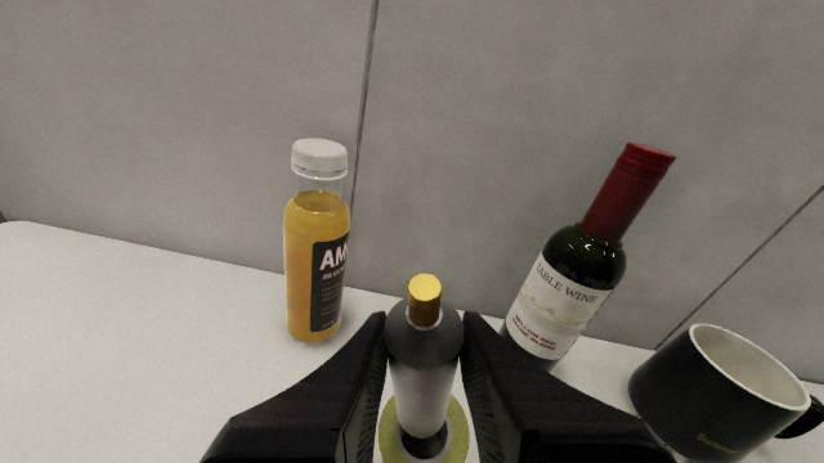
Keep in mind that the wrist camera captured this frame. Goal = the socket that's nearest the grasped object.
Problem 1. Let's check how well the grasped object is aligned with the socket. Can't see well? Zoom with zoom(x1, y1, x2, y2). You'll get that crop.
zoom(340, 263, 540, 463)
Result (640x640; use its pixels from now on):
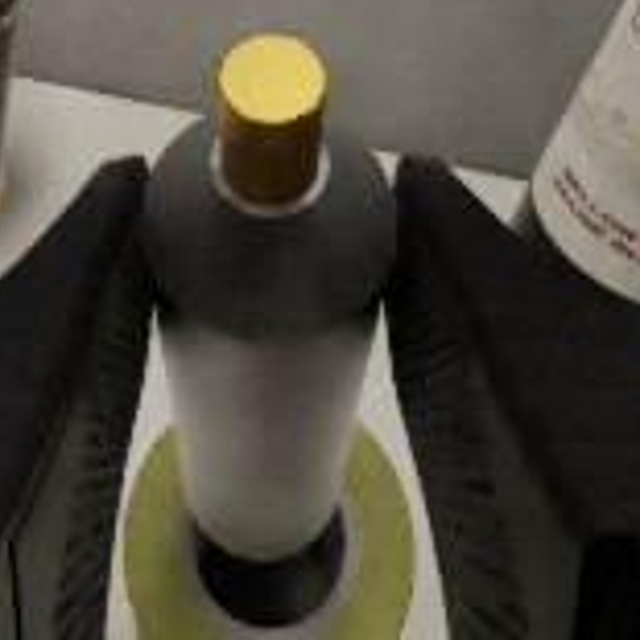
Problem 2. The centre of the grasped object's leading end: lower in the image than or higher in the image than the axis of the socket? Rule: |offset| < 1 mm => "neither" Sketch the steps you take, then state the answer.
Leading end at (261, 471), socket at (268, 534)
Gap along the axis ≈ 14.7 mm
Pushed straight in, it lands at (259, 493)
Its miss has a component of 41.7 px toward the top of the picture
Scale that way ≈ 6.08 px/mm
Offset = 41.7 / 6.08 = 6.9 mm
Final answer: higher
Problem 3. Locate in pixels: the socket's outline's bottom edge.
(270, 629)
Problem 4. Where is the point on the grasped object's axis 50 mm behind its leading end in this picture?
(264, 371)
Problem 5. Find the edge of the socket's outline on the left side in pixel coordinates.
(191, 534)
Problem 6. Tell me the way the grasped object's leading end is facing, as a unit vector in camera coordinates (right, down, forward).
[0.01, 0.71, 0.70]
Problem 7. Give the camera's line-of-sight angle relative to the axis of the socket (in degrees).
12°
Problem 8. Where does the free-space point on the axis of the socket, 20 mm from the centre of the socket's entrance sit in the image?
(271, 507)
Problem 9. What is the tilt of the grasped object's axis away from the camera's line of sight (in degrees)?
14°
